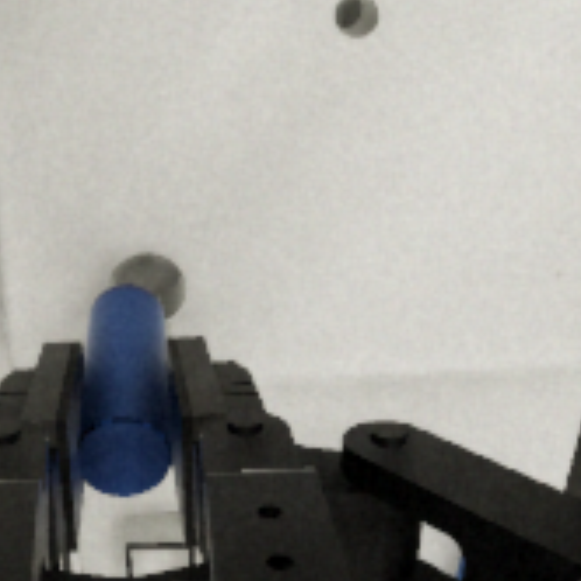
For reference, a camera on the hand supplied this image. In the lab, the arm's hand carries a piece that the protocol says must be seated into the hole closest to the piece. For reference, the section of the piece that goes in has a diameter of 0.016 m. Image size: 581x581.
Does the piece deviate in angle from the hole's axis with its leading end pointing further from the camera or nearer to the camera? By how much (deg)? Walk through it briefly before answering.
Leading end at [126, 317]
30 mm back along its center line: [125, 394]
If it were straight, that would be at [124, 391]
The difference has a component of 2.9 px further from the camera
At about 4.74 px/mm, that's 2.9 / 4.74 = 0.6 mm
Its rear end leans asin(0.6 / 30) = 1° that way, so its leading end points nearer to the camera
=> nearer, 1°
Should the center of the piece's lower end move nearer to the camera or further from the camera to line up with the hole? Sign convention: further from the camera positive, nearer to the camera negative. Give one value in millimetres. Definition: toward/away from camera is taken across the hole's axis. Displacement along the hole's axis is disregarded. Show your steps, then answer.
Leading end at [126, 317], hole at [146, 289]
Gap along the axis ≈ 8.4 mm
Pushed straight in, it lands at [127, 301]
Its miss has a component of 11.5 px further from the camera
Scale that way ≈ 4.16 px/mm
Offset = 11.5 / 4.16 = 2.8 mm
=> -2.8
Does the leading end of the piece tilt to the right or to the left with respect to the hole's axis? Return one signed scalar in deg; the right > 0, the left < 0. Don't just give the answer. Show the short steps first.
Leading end at [126, 317]
30 mm back along its center line: [125, 394]
If it were straight, that would be at [124, 391]
The difference has a component of 1.0 px to the right
At about 5.55 px/mm, that's 1.0 / 5.55 = 0.2 mm
Its rear end leans asin(0.2 / 30) = 0° that way
=> 0
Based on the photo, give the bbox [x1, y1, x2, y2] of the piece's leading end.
[89, 283, 164, 350]
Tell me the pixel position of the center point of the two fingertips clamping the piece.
[126, 405]
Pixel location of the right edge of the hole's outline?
[185, 290]
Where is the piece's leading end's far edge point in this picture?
[126, 351]
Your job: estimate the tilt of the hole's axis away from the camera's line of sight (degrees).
24°
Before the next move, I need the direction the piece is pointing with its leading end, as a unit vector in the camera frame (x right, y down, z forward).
[-0.02, -0.44, 0.90]
